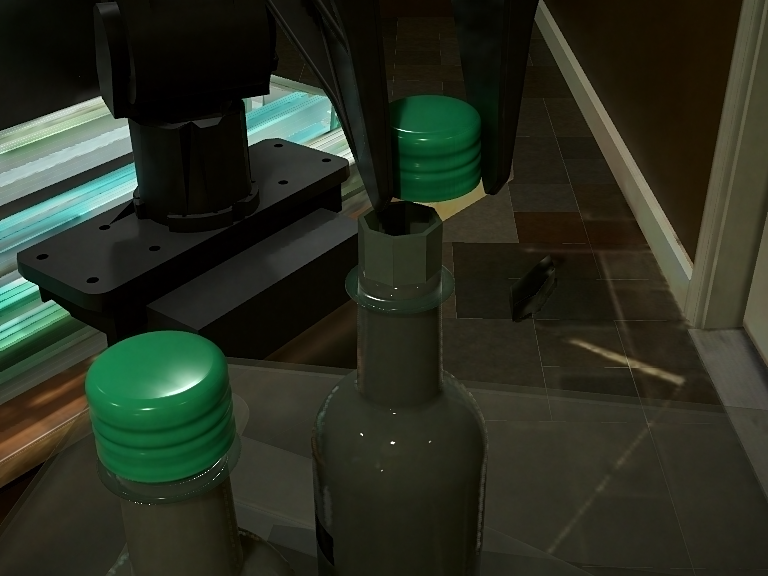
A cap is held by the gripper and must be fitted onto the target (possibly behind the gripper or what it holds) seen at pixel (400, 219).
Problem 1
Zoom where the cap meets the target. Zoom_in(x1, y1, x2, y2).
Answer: zoom_in(290, 80, 540, 330)
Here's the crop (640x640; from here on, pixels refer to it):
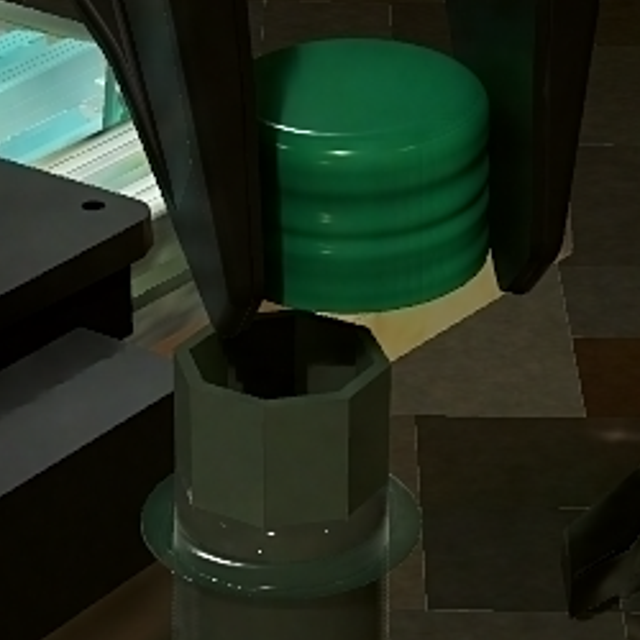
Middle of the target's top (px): (282, 356)
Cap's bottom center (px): (351, 249)
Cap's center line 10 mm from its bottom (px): (350, 152)
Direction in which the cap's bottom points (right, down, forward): [0.04, 0.83, 0.56]
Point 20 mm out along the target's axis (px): (282, 153)

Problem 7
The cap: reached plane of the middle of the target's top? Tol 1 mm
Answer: No
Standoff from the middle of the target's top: 7 mm
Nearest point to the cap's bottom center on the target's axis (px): (282, 290)
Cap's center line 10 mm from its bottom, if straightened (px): (353, 150)
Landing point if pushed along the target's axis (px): (350, 314)

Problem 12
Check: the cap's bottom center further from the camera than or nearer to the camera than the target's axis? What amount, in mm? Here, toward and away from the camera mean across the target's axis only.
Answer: Further, 9 mm

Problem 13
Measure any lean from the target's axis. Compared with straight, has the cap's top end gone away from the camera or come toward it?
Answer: Toward

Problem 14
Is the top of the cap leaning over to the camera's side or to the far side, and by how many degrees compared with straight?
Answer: To the camera's side, 3 degrees.

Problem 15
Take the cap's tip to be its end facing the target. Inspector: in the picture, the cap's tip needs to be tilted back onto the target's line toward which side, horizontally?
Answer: Left

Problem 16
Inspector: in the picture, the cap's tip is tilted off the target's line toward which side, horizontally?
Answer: Right
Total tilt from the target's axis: 4°
